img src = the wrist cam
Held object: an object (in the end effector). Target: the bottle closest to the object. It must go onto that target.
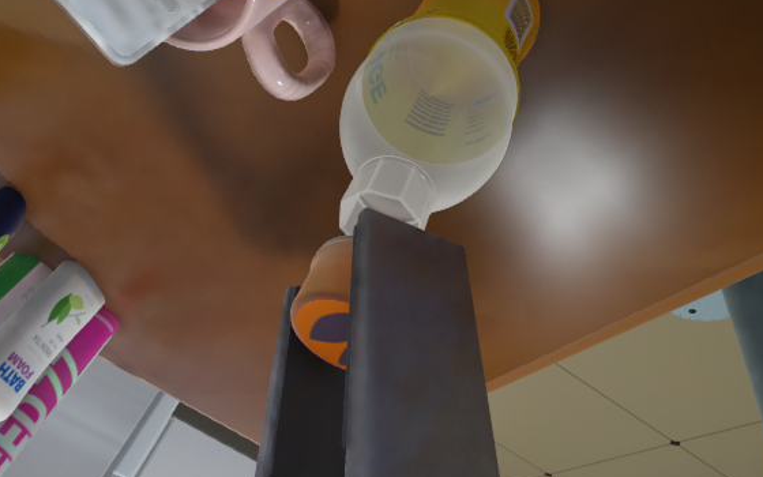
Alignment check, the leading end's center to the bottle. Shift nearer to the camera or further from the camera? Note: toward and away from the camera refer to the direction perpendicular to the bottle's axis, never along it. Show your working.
Leading end at (371, 281), bottle at (379, 225)
Gap along the axis ≈ 24.8 mm
Pushed straight on, it lands at (394, 223)
Its miss has a component of 7.5 px nearer to the camera
Scale that way ≈ 2.32 px/mm
Offset = 7.5 / 2.32 = 3.2 mm
Final answer: Further

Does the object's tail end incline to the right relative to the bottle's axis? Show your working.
Leading end at (371, 281)
10 mm back along its center line: (359, 308)
If it were straight, that would be at (360, 309)
The difference has a component of 1.7 px to the left
At about 3.84 px/mm, that's 1.7 / 3.84 = 0.4 mm
Its tail end leans asin(0.4 / 10) = 2° that way, so its leading end points to the right
Final answer: No
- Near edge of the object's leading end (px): (388, 241)
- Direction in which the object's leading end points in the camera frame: [0.33, -0.64, 0.70]
